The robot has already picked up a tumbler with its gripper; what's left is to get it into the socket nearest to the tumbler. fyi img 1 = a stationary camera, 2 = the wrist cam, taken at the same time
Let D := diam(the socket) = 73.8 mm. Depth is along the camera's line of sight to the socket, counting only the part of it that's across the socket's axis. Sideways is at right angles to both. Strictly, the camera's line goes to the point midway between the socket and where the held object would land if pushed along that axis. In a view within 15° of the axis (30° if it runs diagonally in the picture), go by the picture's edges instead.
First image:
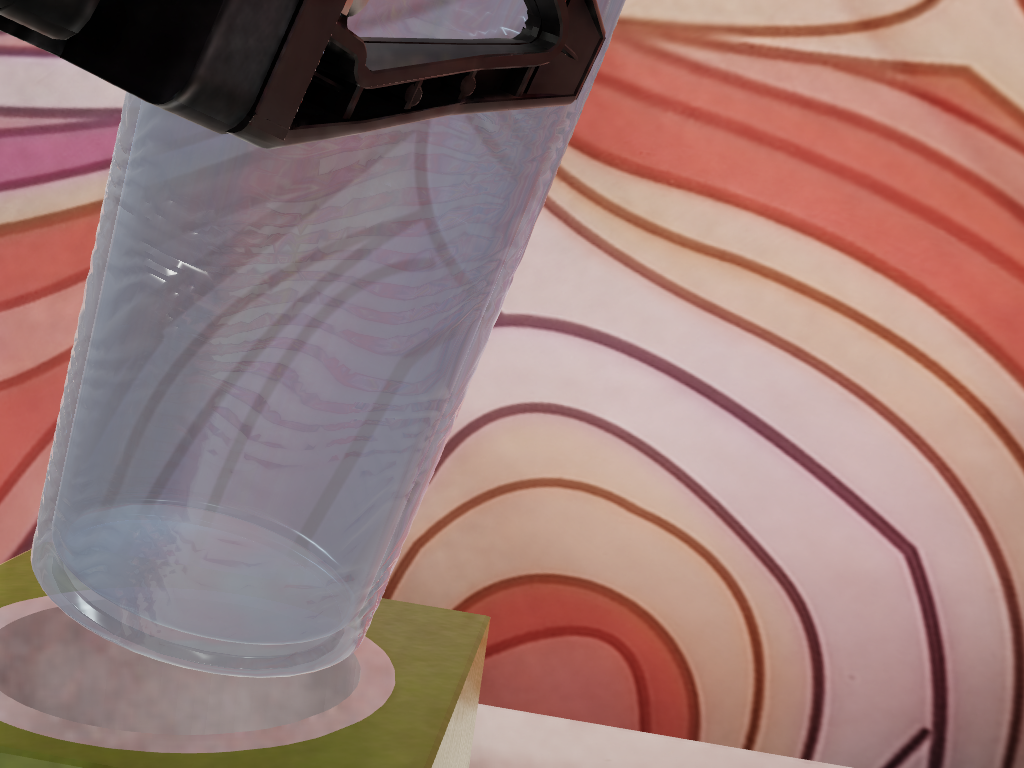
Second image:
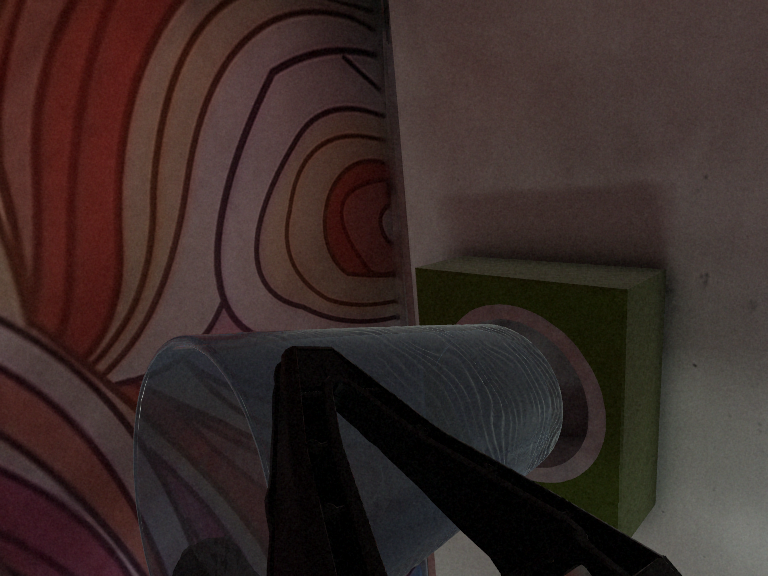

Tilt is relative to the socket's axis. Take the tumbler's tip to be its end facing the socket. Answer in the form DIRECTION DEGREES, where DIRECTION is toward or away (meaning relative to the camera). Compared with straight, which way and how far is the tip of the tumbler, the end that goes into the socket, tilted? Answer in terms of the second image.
away 11

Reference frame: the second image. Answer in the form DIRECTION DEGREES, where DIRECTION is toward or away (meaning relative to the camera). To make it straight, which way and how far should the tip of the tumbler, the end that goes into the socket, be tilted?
toward 11
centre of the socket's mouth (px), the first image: [178, 656]

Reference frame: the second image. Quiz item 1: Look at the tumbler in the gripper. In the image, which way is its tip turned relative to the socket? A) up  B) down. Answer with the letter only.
B

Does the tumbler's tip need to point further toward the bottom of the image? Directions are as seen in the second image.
No
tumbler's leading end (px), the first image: [204, 590]
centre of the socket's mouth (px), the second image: [512, 393]
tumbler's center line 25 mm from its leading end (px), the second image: [461, 407]
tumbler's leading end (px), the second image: [492, 396]
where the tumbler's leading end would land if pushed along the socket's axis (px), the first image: [196, 656]
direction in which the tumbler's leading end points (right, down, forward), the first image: [-0.32, 0.92, 0.21]
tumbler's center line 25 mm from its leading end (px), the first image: [238, 478]
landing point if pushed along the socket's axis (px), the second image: [509, 386]
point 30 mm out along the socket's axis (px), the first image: [194, 512]
